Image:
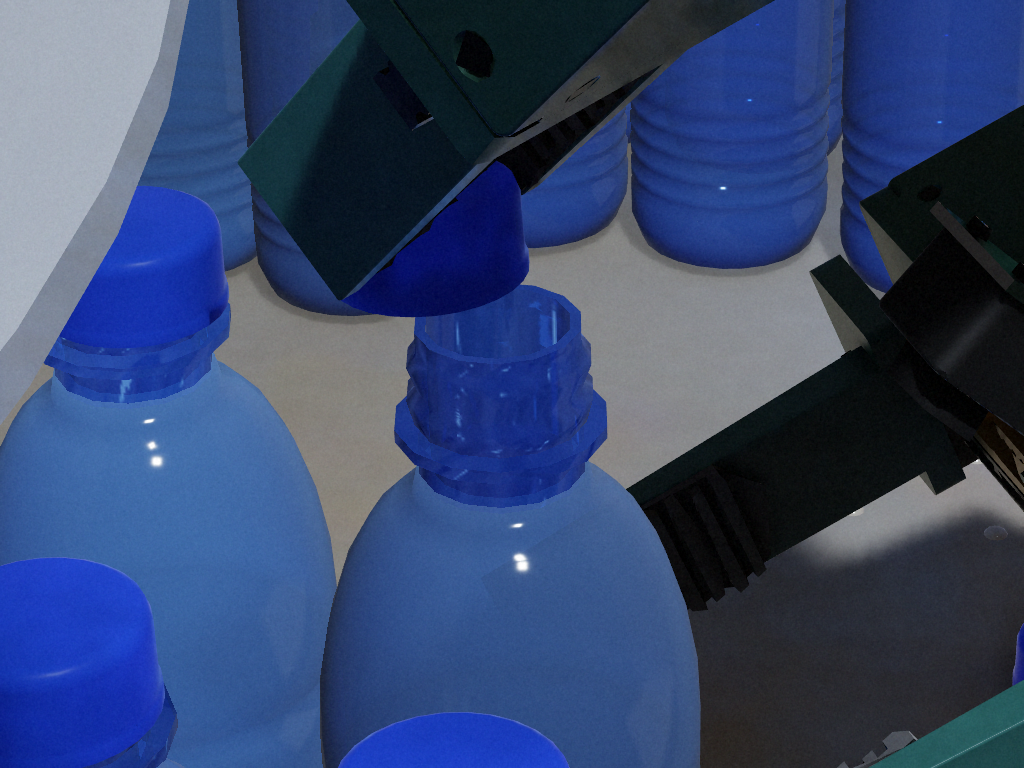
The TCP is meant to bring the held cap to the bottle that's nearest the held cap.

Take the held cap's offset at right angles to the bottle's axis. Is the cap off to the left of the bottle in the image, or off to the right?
It's off to the left.

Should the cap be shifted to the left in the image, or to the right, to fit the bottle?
It should be shifted to the right.

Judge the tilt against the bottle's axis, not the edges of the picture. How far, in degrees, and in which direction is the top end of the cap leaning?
3° to the left

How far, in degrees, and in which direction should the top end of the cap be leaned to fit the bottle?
3° to the right

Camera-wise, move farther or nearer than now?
Nearer

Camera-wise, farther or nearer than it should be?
Farther

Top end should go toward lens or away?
toward

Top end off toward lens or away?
away
